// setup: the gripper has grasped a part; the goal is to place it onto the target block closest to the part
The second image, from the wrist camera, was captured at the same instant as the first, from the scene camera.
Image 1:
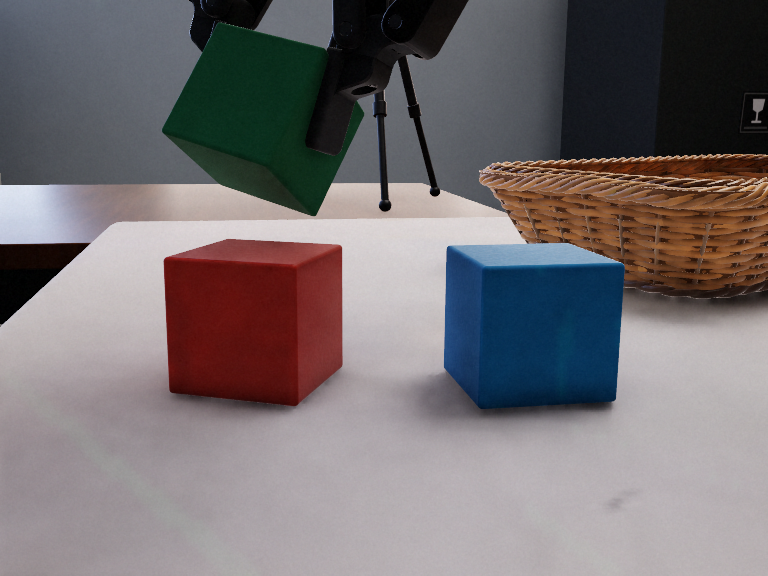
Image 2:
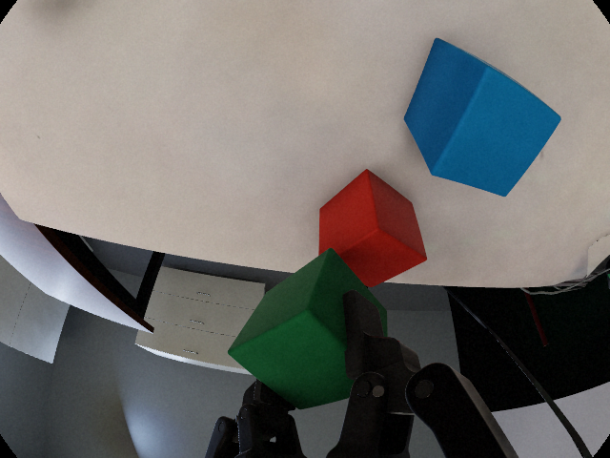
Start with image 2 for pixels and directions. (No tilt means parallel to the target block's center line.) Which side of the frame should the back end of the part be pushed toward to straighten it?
Right

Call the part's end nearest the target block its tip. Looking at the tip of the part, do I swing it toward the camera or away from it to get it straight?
Toward

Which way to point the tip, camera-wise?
Toward the camera.

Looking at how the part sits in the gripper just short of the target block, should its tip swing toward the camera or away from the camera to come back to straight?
Its tip should swing 31.6° toward the camera.

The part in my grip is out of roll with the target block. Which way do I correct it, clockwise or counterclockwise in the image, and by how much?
Counterclockwise, by 7.2°.

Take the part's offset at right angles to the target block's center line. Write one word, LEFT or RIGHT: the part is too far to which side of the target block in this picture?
LEFT
